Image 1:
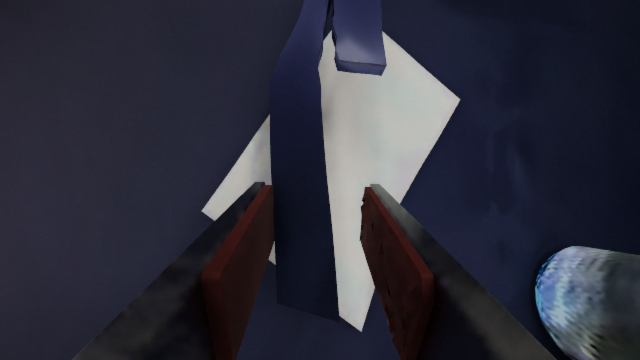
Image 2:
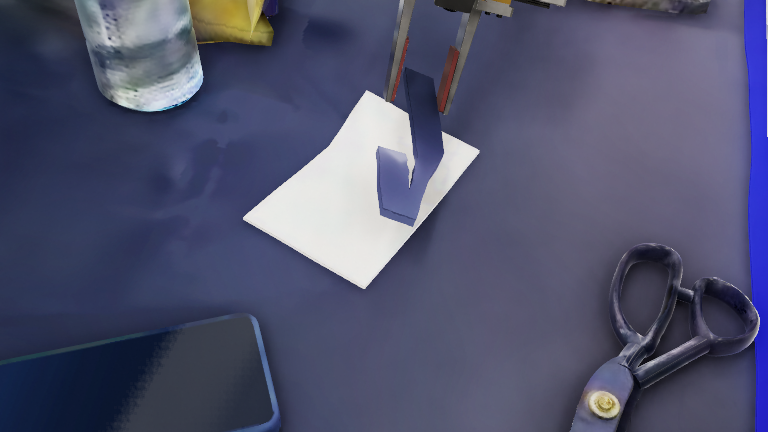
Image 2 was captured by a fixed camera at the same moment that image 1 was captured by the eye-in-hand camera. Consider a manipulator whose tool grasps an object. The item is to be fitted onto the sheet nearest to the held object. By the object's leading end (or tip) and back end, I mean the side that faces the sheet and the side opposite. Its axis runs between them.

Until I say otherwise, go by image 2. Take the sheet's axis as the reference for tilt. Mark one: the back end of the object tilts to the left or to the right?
right
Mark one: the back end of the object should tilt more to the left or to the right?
left
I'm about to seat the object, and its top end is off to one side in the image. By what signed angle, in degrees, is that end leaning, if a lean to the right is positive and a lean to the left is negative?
12.9°
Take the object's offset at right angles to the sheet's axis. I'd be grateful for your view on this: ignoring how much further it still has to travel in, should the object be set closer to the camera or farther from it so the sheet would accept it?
farther
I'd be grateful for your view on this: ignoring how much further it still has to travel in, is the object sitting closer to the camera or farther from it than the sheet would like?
closer
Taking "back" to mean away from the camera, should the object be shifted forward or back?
back
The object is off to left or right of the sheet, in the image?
Right
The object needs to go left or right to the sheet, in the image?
Left
